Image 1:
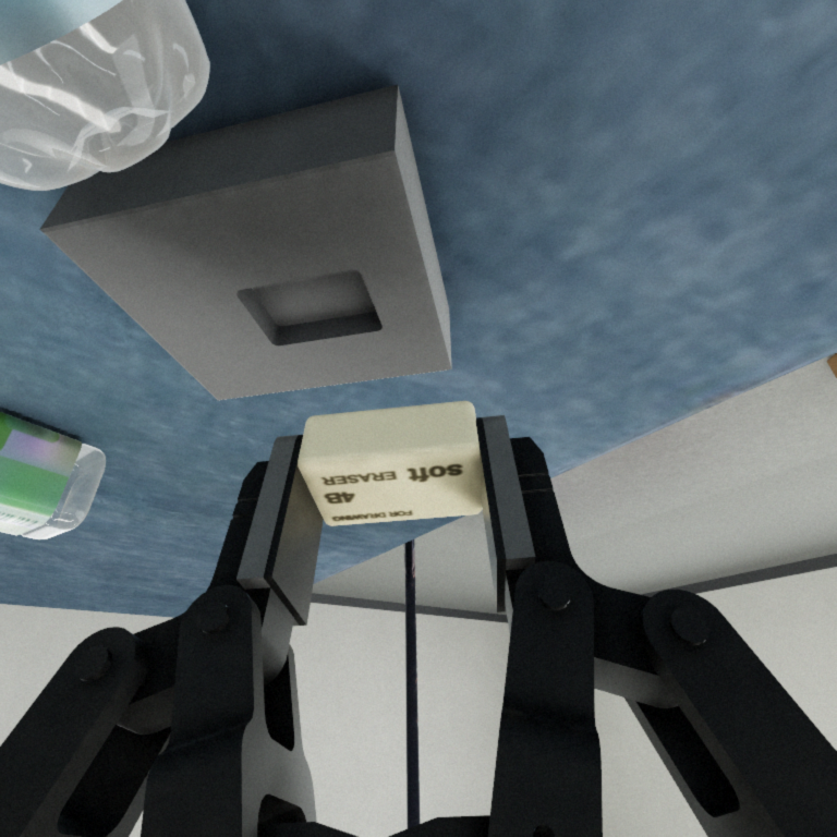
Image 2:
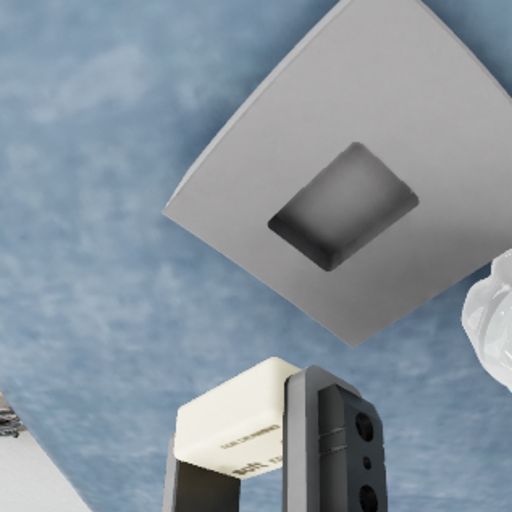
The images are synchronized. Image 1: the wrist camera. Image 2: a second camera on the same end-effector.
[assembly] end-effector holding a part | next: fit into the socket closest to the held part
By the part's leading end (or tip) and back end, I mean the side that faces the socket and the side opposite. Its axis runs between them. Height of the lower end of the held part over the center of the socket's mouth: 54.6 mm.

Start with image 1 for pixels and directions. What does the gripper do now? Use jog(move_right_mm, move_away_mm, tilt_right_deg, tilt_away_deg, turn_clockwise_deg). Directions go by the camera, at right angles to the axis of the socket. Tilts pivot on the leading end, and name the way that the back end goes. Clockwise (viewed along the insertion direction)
jog(-27.4, 15.3, 2, 13, -5)

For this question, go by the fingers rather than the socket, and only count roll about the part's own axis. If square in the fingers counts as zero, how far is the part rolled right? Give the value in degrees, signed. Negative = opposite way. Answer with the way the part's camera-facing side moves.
0

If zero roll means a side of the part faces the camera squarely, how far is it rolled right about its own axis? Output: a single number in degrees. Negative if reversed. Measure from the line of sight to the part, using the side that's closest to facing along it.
-10

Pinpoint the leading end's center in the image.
x=396, y=441

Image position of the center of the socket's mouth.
x=312, y=311

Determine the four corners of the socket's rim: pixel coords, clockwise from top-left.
x=233, y=291, x=358, y=268, x=384, y=330, x=274, y=346

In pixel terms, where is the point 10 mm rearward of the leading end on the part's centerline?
x=395, y=472

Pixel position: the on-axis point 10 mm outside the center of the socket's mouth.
x=308, y=334

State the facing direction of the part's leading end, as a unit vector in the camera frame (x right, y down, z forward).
[-0.01, -0.71, 0.70]

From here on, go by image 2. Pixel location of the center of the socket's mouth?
x=341, y=211

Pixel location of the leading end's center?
x=257, y=398

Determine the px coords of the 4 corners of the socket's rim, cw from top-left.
x=264, y=224, x=356, y=139, x=423, y=201, x=328, y=273

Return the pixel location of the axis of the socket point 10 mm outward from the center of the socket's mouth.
x=340, y=228

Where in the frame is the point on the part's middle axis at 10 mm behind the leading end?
x=256, y=432

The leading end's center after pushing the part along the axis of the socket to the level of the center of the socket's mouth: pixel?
x=284, y=273

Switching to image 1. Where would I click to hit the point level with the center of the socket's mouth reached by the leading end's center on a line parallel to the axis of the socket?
x=401, y=288
